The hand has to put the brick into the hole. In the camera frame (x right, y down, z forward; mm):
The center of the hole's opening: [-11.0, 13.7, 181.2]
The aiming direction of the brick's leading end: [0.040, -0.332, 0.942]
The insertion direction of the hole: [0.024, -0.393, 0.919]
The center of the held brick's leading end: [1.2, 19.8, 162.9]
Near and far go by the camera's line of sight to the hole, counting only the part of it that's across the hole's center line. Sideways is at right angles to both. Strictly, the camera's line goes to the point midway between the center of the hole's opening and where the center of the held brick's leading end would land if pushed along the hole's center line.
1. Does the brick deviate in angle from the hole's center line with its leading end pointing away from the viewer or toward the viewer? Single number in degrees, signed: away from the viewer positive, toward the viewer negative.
4

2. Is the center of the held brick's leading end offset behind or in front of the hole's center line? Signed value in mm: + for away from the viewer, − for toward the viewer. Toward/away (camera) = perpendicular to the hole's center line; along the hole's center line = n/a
-2.9

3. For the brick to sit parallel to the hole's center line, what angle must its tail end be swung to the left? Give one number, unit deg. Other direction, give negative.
-1

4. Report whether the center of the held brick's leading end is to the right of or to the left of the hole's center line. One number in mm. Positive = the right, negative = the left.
12.4
